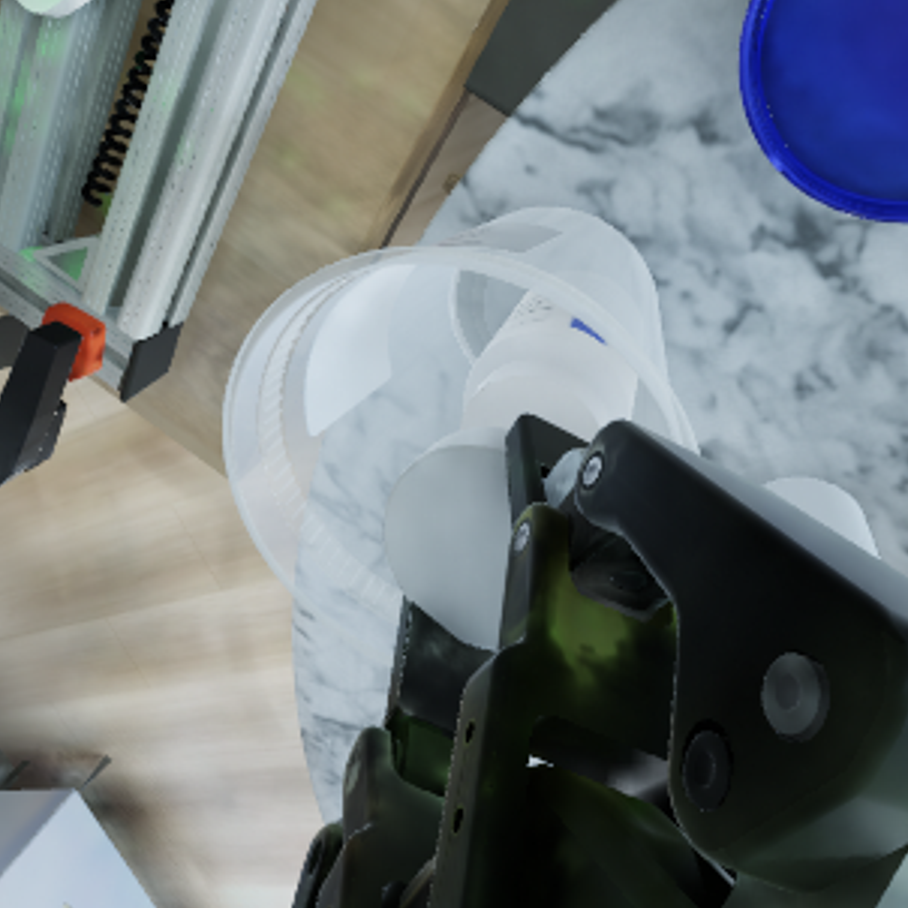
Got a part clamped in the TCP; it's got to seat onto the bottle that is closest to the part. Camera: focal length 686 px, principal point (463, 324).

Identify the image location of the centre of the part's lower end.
(498, 524)

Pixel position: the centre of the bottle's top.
(530, 443)

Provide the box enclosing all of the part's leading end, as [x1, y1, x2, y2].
[406, 426, 599, 619]

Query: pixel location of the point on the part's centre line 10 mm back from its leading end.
(483, 544)

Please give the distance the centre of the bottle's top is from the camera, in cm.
19.5 cm

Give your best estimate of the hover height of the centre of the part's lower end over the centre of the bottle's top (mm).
36.9

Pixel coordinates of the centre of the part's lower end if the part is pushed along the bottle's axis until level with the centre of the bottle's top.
(531, 446)

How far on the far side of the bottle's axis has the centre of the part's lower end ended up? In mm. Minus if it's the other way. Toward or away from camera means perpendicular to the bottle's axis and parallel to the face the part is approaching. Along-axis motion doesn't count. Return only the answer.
0.6

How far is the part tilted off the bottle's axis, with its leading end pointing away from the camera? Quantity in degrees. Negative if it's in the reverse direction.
7.7

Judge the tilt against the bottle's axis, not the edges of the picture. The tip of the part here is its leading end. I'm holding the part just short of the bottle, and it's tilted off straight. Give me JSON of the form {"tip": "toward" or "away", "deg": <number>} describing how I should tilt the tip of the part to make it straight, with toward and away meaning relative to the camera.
{"tip": "toward", "deg": 7.7}

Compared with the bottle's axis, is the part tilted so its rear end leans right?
No

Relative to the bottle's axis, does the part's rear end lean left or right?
Left

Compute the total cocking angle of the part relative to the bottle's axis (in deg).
10.1
